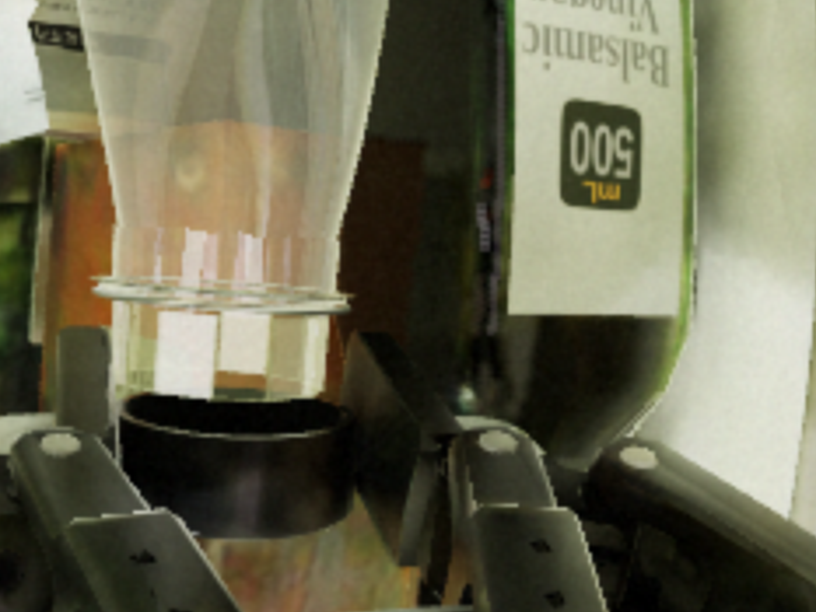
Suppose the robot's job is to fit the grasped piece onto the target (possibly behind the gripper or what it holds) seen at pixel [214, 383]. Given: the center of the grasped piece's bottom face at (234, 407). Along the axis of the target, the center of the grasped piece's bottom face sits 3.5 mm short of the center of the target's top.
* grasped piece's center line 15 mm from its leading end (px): (229, 500)
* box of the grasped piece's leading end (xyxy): [111, 383, 357, 438]
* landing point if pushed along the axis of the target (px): (236, 385)
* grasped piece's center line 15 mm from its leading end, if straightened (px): (224, 501)
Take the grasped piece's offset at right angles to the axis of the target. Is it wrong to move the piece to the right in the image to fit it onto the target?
Yes
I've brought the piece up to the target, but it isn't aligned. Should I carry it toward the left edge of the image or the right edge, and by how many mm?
The left edge, 3.4 mm
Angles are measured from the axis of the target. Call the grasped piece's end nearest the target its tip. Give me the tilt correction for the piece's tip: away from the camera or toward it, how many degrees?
Away from the camera, 3°
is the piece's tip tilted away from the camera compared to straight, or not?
no
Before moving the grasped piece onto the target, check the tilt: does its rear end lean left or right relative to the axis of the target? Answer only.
right
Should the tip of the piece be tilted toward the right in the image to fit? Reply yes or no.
yes
